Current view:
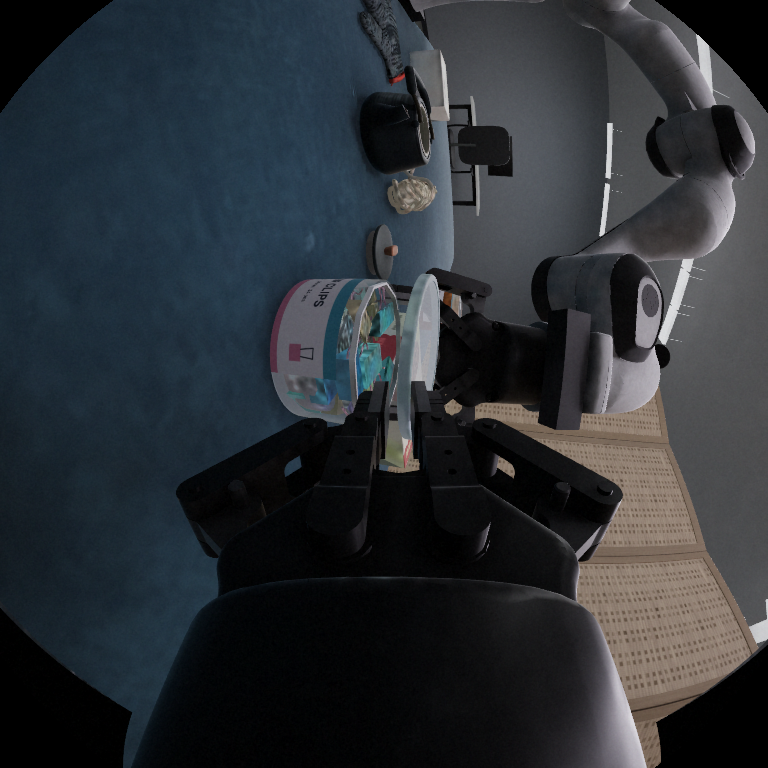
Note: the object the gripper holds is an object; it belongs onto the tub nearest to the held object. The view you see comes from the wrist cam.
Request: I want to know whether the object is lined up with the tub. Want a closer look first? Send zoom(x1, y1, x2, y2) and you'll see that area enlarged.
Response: zoom(200, 240, 490, 530)
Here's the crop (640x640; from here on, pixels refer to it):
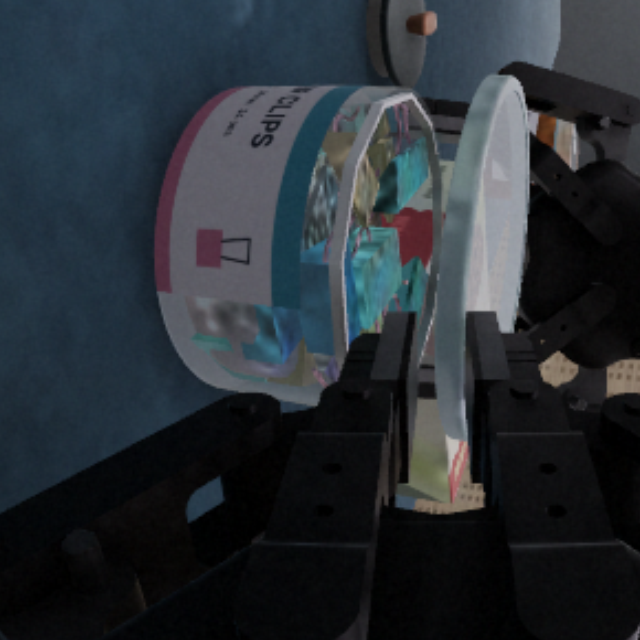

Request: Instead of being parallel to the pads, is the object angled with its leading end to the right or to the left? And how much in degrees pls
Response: Left, 75.3 degrees

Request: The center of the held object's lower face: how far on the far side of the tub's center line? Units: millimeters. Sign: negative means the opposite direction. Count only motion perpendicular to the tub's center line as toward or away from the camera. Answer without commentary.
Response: -5.3

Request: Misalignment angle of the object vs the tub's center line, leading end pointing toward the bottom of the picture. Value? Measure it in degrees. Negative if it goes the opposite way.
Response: -1.5

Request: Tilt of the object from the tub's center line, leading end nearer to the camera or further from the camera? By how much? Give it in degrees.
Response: Nearer, 1.3 degrees
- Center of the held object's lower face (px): (481, 257)
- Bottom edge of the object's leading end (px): (460, 434)
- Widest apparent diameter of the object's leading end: 365 px
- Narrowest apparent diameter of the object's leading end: 67 px
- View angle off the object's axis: 80.0 degrees
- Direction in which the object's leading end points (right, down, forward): [-0.96, -0.13, 0.27]
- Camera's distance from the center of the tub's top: 21.2 cm
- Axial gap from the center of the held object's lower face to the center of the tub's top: 24.8 mm
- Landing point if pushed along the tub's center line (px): (398, 250)
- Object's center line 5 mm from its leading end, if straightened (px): (499, 259)
